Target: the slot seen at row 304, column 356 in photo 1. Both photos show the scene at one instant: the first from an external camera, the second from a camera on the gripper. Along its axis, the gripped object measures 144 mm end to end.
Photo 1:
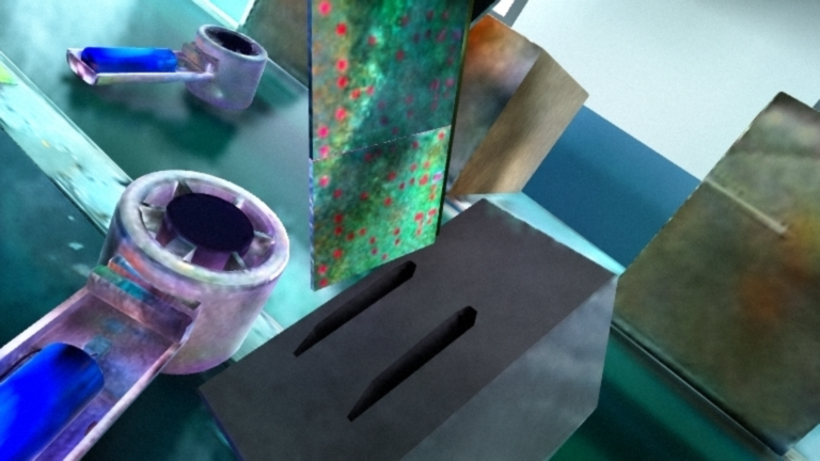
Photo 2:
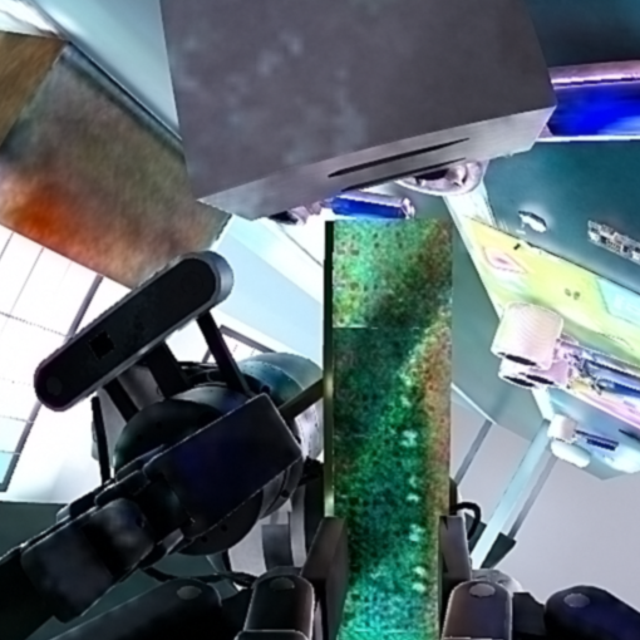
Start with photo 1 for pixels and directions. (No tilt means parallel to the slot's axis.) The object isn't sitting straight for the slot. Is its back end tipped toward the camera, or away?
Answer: Away
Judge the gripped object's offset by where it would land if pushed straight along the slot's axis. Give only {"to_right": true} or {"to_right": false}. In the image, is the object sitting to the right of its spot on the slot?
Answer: {"to_right": true}
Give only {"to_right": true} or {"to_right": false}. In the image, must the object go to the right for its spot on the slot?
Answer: {"to_right": false}
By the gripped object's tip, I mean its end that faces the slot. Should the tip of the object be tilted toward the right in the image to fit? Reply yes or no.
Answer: yes
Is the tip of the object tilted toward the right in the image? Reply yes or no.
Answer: no
